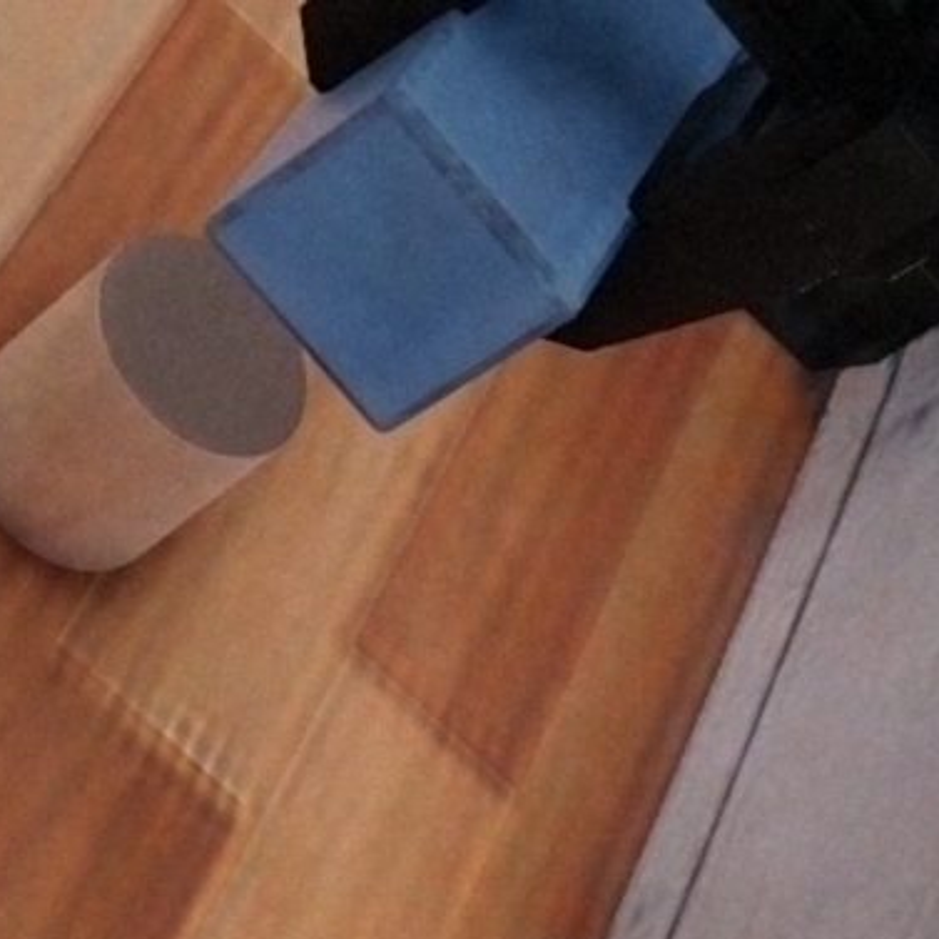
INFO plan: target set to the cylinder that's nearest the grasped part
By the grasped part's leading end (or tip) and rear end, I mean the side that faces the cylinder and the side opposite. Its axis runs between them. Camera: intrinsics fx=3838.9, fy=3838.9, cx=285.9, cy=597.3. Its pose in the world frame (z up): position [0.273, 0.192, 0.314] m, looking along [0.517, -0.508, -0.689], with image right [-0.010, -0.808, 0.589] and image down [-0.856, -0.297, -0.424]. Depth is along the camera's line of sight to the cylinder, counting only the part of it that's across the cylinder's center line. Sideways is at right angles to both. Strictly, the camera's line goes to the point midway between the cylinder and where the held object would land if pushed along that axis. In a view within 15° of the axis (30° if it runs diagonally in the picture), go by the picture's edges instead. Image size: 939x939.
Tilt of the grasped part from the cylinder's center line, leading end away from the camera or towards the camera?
Towards
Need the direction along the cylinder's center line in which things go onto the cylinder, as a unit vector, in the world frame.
[0.00, 0.00, -1.00]
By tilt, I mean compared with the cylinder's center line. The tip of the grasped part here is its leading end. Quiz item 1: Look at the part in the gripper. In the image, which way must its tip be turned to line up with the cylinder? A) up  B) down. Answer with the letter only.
B
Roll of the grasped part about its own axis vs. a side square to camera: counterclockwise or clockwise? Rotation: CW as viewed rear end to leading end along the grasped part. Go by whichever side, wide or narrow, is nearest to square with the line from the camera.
Counterclockwise
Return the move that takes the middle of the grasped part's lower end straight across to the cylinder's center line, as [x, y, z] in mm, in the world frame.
[0.3, 0.1, 0.0]
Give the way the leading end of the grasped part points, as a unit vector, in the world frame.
[0.01, 0.08, -1.00]
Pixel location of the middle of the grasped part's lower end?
[398, 188]
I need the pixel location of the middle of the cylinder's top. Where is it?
[205, 342]
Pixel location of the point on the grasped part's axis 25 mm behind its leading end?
[567, 73]
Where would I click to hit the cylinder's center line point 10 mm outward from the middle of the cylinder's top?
[258, 299]
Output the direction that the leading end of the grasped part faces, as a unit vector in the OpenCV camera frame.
[-0.65, 0.39, 0.65]
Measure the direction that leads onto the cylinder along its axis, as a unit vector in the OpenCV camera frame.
[-0.59, 0.42, 0.69]
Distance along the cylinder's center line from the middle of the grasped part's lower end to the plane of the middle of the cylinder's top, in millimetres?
34.7 mm
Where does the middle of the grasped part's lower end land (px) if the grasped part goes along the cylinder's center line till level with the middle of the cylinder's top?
[206, 344]
